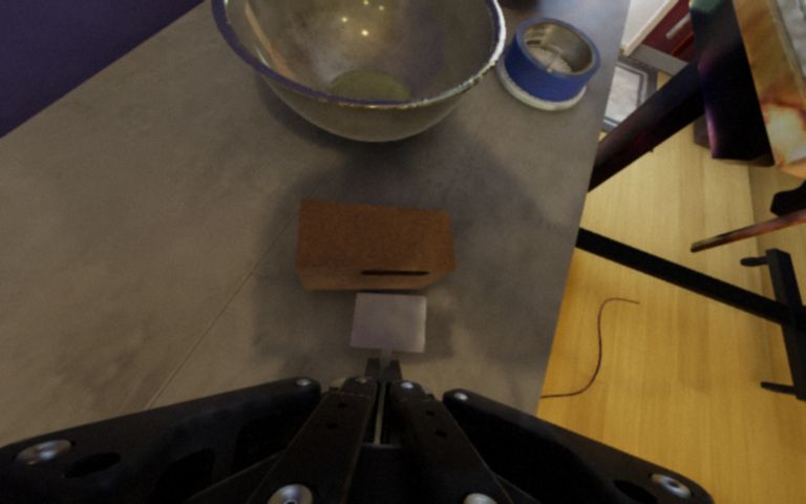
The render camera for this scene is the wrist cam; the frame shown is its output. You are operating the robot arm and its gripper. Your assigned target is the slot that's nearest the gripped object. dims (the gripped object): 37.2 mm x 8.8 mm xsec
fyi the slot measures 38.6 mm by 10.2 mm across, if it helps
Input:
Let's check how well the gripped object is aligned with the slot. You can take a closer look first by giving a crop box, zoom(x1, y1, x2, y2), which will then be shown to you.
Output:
zoom(230, 230, 490, 490)
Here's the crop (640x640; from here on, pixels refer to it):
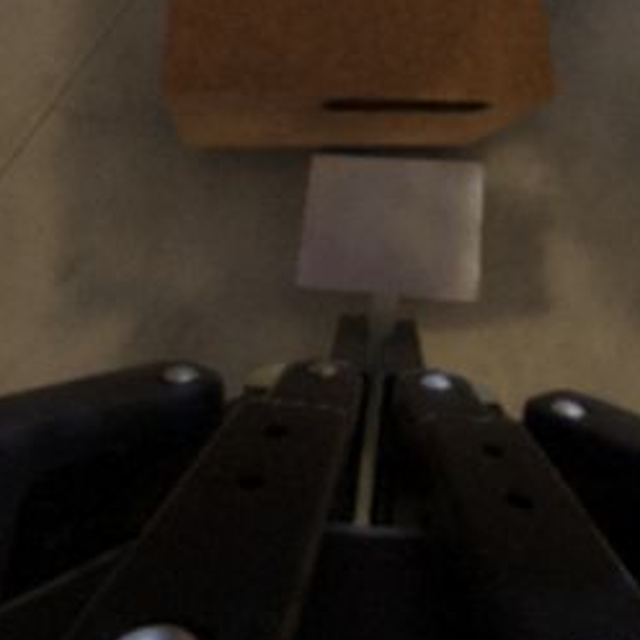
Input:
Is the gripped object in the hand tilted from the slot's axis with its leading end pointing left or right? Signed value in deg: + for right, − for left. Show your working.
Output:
Leading end at [396, 160]
50 mm back along its center line: [373, 427]
If it were straight, that would be at [408, 427]
The difference has a component of 34.8 px left
At about 5.34 px/mm, that's 34.8 / 5.34 = 6.5 mm
Its back end leans asin(6.5 / 50) = 7° that way, so its leading end points right
Answer: 7
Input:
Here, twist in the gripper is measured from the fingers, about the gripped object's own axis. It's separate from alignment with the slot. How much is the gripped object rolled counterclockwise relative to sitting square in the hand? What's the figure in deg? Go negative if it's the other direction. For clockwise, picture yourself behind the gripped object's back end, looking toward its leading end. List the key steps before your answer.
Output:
Across its leading end, its midline runs from [314, 156] to [483, 165]
Square in the fingers, that would run from [309, 153] to [482, 168]
So it's rolled about 14° counterclockwise
Answer: 14
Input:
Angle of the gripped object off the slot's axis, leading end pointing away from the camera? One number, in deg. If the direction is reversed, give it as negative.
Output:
0
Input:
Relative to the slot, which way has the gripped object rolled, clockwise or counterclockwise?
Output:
counterclockwise
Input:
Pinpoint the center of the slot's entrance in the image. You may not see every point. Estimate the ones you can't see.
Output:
[408, 106]
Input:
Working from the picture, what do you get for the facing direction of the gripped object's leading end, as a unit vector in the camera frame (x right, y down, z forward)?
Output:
[0.07, -0.95, 0.31]
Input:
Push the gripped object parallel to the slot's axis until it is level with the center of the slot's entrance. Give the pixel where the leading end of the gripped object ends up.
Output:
[394, 106]
